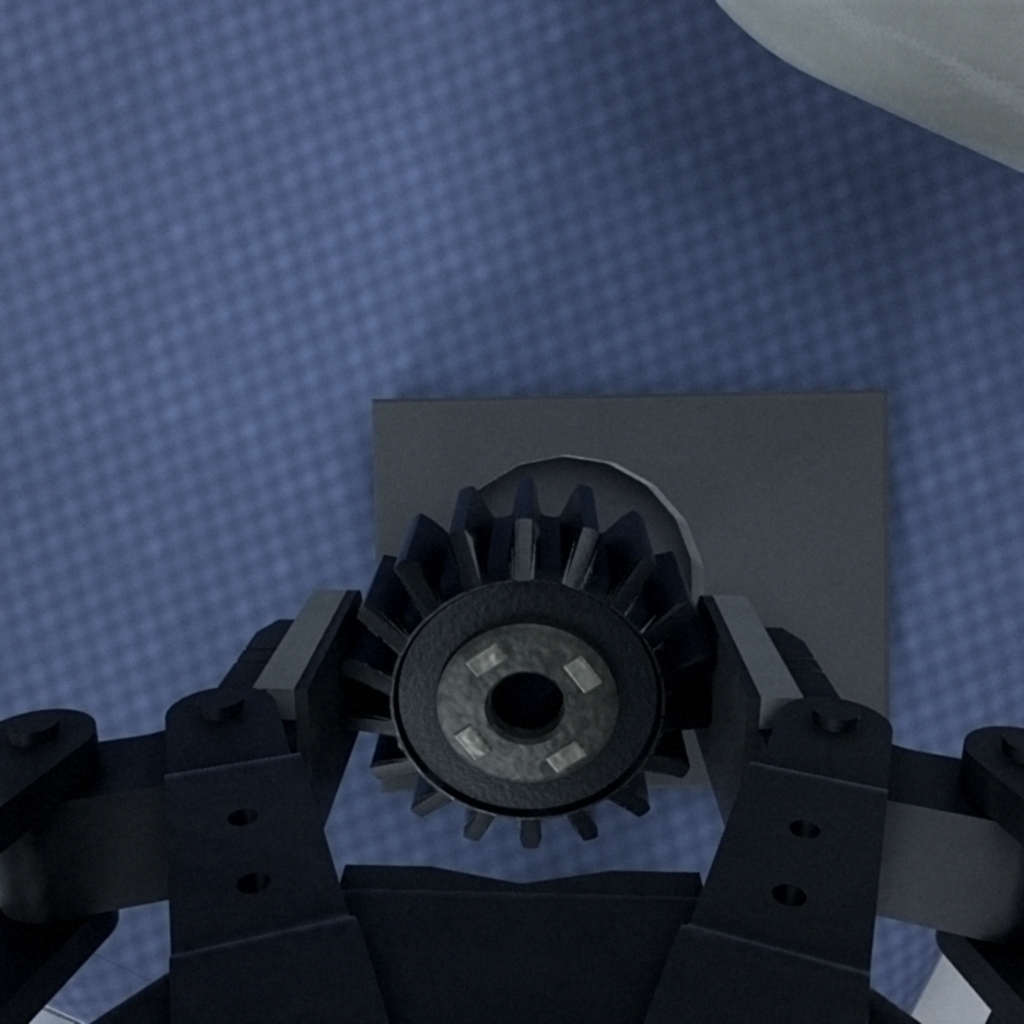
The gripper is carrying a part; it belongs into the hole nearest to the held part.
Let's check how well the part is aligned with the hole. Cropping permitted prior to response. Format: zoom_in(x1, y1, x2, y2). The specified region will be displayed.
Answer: zoom_in(190, 300, 770, 880)
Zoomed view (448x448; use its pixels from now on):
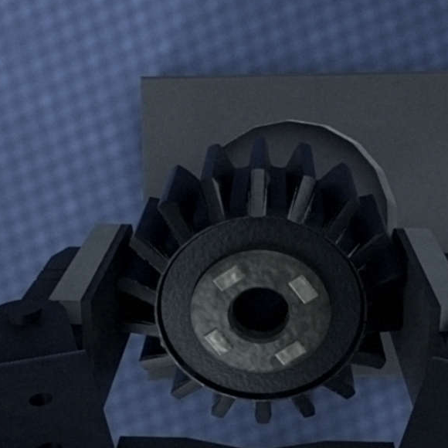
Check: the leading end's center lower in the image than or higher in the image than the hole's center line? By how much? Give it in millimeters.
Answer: Lower, 2.0 mm
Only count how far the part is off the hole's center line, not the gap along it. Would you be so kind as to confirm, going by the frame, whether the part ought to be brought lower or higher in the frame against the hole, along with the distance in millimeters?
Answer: Higher, 2.0 mm
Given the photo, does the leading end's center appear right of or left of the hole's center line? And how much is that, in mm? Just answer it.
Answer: Left, 8.0 mm
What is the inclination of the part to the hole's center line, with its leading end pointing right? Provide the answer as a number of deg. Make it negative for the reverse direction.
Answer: 1.2
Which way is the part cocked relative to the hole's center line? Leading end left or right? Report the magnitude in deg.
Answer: Right, 1.2°
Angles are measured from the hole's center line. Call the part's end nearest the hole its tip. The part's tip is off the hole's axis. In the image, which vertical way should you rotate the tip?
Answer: Down
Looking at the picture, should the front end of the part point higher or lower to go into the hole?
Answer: lower
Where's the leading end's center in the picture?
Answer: [261, 257]
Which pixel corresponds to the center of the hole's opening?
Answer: [292, 225]
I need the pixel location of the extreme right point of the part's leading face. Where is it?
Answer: [390, 258]
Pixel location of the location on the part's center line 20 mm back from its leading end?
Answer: [260, 307]
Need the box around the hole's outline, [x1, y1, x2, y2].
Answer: [187, 119, 397, 330]
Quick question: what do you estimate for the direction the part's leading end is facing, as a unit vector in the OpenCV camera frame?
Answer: [0.03, -0.34, 0.94]
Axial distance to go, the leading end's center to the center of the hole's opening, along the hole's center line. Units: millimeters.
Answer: Hard to tell when looking along the axis: roughly 33 to 54 mm. A look from the side would help.
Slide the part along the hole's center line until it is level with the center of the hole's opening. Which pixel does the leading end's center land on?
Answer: [260, 233]
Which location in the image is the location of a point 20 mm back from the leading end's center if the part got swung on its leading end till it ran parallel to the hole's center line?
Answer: [262, 275]
